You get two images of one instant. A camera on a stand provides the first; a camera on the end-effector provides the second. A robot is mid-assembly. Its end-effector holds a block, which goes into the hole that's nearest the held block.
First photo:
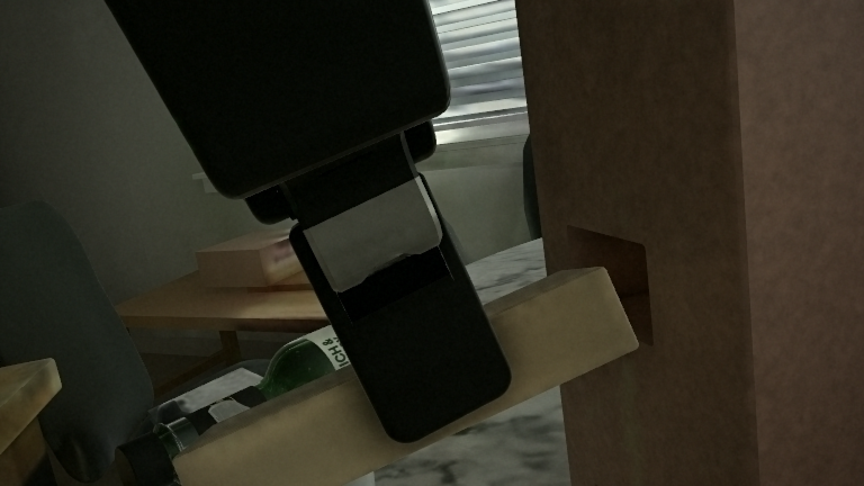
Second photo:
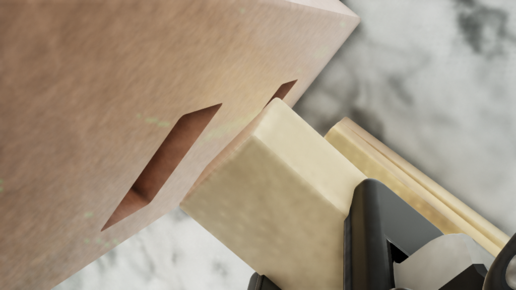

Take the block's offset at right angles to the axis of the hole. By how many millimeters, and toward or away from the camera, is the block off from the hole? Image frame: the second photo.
4 mm toward the camera.
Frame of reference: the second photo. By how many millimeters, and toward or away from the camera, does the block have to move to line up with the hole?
4 mm away from the camera.
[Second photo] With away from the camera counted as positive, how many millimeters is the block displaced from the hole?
-4 mm
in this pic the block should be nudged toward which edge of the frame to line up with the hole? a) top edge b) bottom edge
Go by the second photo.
b
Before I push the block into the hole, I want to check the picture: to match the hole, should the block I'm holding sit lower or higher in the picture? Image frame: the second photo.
lower
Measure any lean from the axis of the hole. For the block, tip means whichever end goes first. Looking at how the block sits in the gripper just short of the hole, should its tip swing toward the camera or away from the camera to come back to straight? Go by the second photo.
Its tip should swing 14° away from the camera.
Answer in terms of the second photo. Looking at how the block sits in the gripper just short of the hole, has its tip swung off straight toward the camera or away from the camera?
Its tip has swung 14° toward the camera.
